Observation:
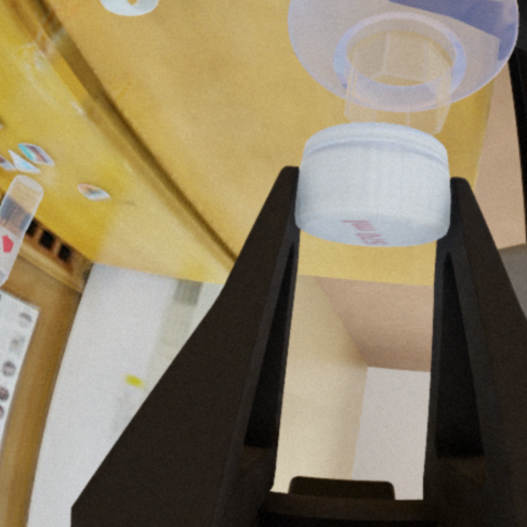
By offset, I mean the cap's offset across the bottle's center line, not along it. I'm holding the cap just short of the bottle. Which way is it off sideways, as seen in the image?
Left.
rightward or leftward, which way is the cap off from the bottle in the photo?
leftward
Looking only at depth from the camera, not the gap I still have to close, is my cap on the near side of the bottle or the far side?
It's on the near side.
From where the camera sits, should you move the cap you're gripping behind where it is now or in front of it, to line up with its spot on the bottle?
Behind
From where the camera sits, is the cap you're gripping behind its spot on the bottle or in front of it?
In front
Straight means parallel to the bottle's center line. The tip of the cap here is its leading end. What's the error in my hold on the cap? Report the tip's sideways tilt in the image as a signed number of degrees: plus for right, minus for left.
-4.0°
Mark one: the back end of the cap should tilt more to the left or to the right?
left
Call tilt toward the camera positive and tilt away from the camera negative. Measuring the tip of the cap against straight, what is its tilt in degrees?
+13.7°
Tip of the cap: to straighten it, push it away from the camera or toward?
Away
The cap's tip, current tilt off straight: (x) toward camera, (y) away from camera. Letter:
x
